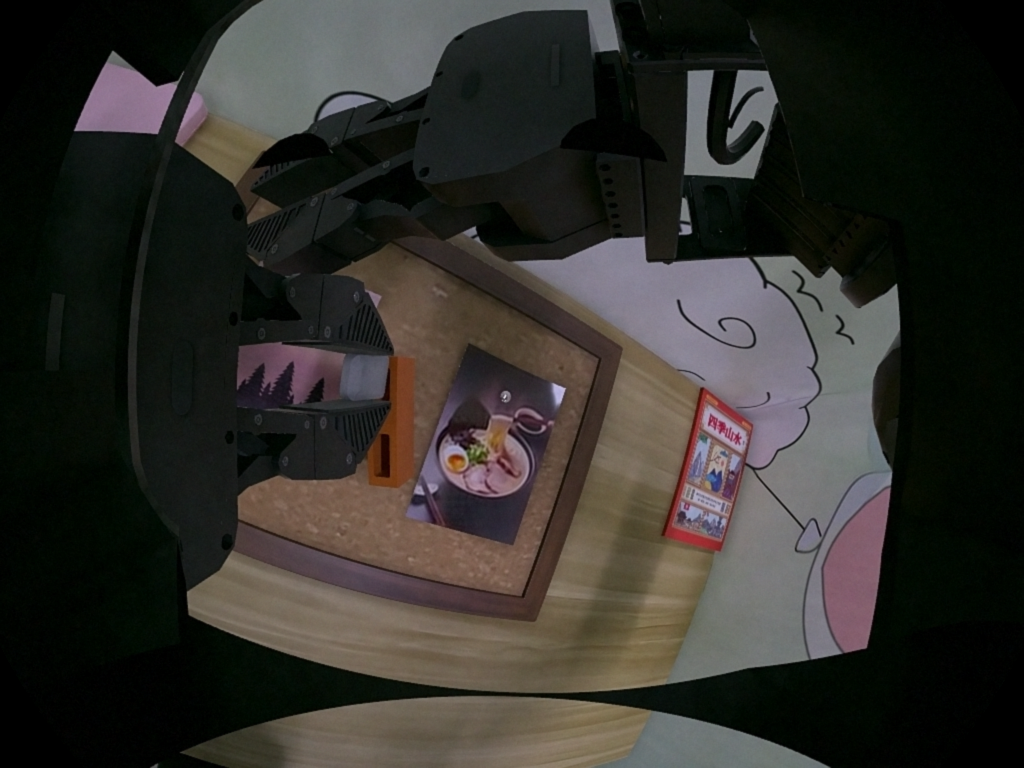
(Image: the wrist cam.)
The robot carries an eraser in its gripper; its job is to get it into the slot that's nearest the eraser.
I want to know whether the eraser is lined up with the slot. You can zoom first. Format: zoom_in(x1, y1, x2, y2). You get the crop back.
zoom_in(290, 330, 410, 450)
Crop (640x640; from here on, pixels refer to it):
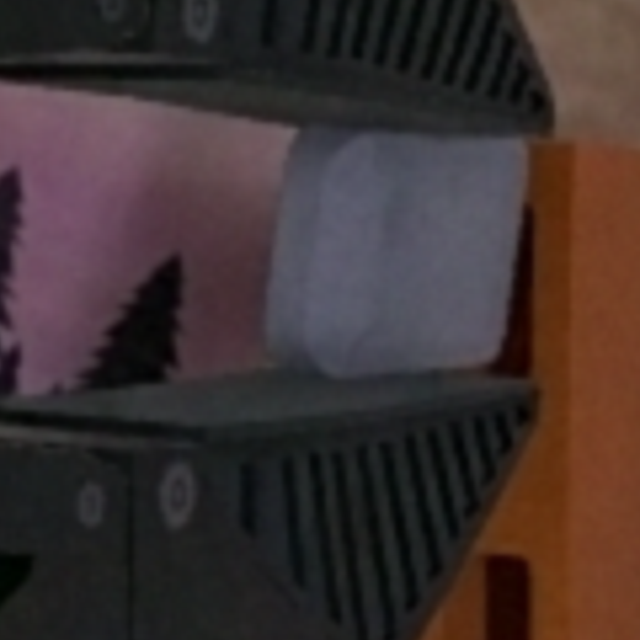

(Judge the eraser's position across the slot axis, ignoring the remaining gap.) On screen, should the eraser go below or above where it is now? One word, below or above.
below

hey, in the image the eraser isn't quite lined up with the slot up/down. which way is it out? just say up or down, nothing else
up

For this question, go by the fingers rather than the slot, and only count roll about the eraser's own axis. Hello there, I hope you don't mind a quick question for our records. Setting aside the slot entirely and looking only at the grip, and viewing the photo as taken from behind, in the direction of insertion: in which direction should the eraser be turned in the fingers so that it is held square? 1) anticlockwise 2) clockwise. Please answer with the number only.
1

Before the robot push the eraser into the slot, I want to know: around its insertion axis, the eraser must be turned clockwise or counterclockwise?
Counterclockwise

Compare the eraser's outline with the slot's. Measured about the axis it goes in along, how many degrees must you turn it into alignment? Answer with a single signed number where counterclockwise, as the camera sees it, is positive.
+8 degrees

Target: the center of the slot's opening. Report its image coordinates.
[487, 323]

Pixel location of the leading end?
[481, 245]

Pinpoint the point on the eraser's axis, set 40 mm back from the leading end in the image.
[323, 251]

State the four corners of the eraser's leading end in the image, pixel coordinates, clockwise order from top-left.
[460, 134], [534, 146], [504, 356], [430, 342]

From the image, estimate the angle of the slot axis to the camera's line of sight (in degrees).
23 degrees

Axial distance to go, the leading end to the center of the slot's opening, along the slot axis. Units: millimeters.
0.2 mm

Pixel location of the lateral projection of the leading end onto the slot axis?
[486, 323]

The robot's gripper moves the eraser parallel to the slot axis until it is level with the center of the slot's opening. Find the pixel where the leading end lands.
[482, 245]

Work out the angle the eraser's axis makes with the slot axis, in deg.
1 degree
